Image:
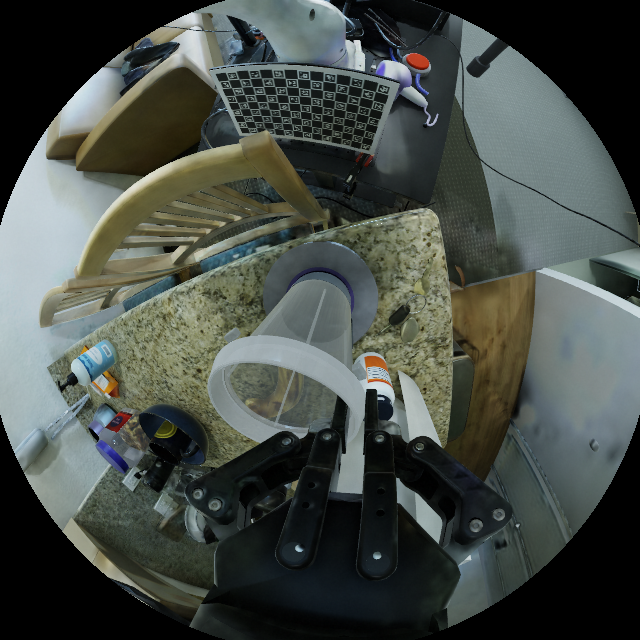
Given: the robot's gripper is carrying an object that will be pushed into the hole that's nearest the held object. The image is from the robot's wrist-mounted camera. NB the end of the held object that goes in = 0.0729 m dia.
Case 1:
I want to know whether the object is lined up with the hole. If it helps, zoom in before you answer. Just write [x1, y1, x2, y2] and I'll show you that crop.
[200, 200, 480, 480]
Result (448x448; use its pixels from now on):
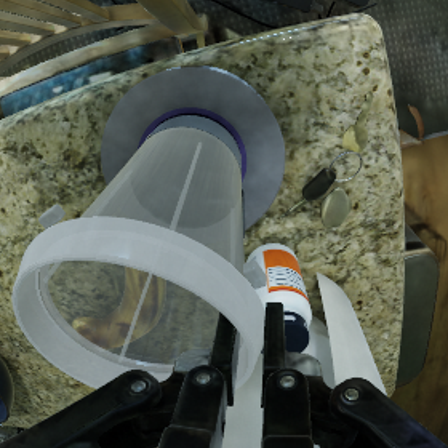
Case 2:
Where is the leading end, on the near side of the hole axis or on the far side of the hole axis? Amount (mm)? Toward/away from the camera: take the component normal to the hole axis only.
near side, 4.4 mm
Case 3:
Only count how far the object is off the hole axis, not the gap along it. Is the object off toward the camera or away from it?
toward
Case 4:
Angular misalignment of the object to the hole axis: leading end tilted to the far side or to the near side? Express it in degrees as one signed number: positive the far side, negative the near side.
-10.2
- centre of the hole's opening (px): [190, 162]
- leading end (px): [192, 160]
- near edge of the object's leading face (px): [206, 117]
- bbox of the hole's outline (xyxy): [141, 113, 241, 208]
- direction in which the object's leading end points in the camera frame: [0.16, -0.52, 0.84]
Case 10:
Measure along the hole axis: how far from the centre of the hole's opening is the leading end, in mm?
Hard to tell from this far: about 0 to 29 mm. A closer look would settle it.
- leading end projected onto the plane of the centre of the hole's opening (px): [193, 157]
